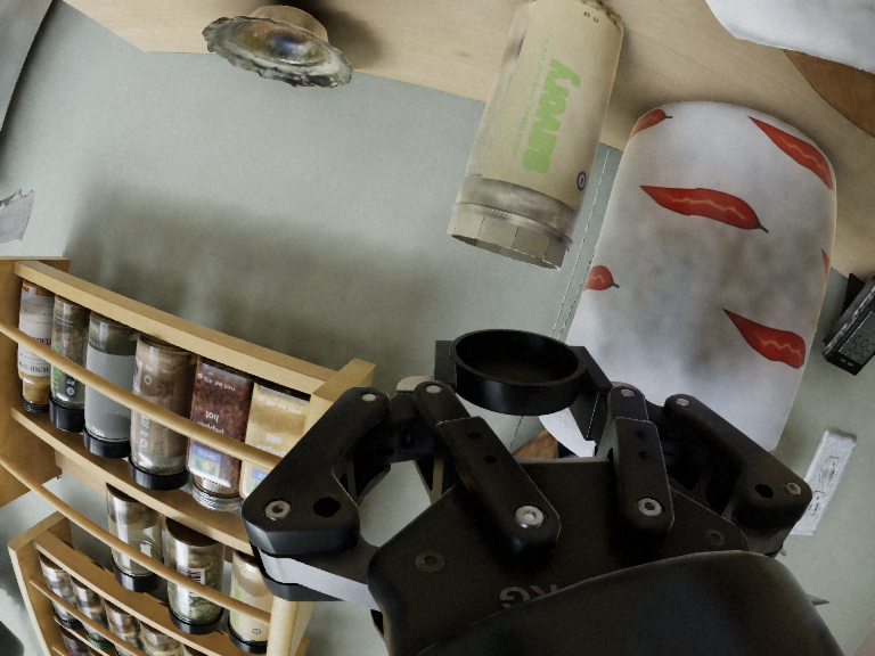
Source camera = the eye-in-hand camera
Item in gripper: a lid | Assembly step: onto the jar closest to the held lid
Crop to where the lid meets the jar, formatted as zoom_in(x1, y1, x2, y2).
zoom_in(380, 180, 730, 530)
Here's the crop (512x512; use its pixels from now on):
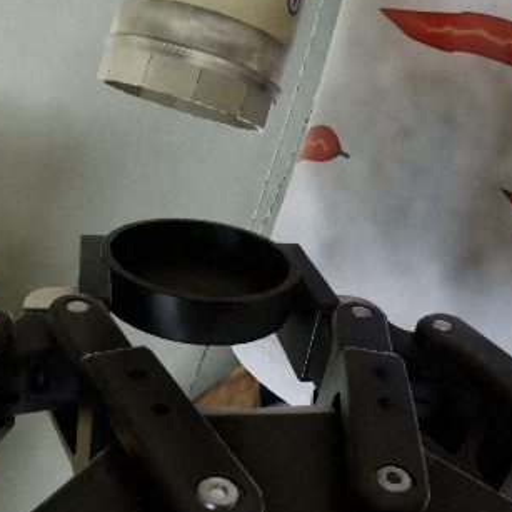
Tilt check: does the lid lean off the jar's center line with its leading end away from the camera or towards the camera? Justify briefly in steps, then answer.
If it were straight, the lid would be seen about 98° from end-on
It's seen about 113° from end-on
Its tail end leans 113 - 98 = 15° away from the camera, so its leading end points towards the camera
=> towards
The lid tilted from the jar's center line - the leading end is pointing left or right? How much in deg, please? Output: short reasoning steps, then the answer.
Leading end at (200, 253)
10 mm back along its center line: (195, 289)
If it were straight, that would be at (188, 291)
The difference has a component of 7.1 px right
At about 3.91 px/mm, that's 7.1 / 3.91 = 1.8 mm
Its tail end leans asin(1.8 / 10) = 10° that way, so its leading end points left
=> left, 10 degrees
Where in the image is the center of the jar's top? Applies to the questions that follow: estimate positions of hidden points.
(181, 105)
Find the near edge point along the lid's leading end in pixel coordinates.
(197, 299)
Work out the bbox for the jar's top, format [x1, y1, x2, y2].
[97, 78, 264, 132]
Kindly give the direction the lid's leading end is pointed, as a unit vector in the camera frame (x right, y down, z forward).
[0.06, -0.93, -0.35]
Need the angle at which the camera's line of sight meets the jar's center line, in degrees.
85 degrees
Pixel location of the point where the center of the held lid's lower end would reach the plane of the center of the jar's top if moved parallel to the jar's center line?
(242, 124)
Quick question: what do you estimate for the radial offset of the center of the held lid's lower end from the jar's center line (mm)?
15.8 mm
